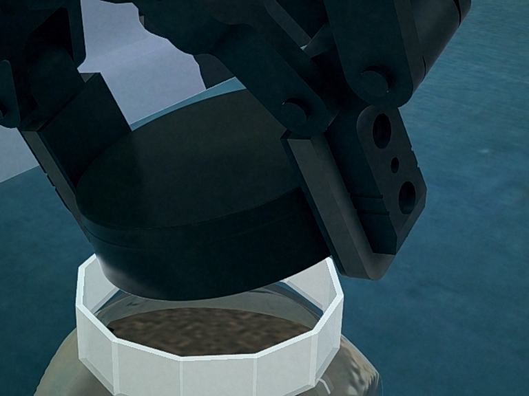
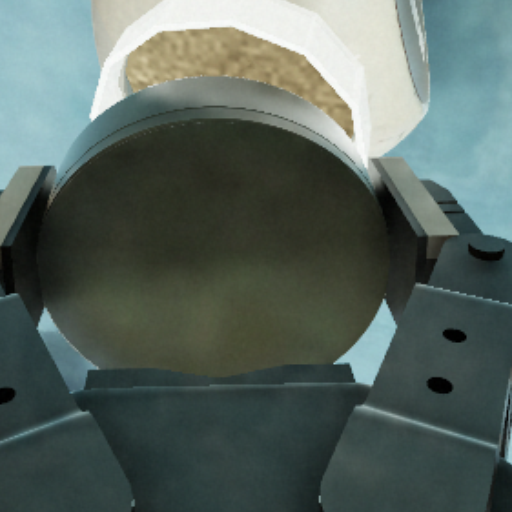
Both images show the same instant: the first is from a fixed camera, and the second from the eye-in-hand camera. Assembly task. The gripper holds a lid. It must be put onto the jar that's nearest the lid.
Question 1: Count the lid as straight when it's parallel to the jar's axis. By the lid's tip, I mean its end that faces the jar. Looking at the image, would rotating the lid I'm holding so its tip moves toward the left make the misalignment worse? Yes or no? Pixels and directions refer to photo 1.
No

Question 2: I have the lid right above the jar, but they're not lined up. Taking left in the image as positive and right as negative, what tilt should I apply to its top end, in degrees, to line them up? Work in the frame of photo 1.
-17.2°

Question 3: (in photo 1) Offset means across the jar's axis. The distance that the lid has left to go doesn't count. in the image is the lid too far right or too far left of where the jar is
too far right

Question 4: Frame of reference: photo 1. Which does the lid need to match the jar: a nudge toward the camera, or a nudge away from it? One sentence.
It needs a nudge toward the camera.

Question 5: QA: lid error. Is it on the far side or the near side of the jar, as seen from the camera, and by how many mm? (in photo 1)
Far side, 9.1 mm
